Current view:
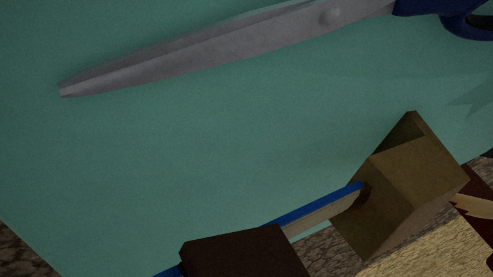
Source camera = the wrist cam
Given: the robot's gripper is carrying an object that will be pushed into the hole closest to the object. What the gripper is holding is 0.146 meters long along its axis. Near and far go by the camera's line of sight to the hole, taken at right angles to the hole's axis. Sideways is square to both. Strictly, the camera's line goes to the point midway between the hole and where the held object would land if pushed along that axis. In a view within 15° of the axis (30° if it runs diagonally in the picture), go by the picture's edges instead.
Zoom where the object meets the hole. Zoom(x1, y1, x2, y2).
zoom(260, 110, 400, 250)
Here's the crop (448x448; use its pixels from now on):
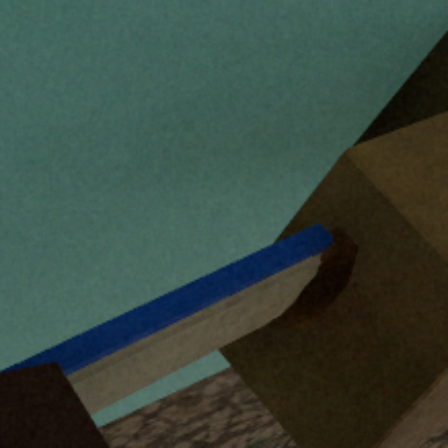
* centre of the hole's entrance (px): [313, 279]
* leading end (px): [302, 266]
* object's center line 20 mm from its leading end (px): [182, 325]
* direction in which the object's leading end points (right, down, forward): [0.72, -0.21, 0.66]
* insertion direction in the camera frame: [0.74, -0.19, 0.65]
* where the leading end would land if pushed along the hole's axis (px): [307, 264]
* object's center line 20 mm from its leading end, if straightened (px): [178, 321]
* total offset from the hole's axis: 1.7 mm
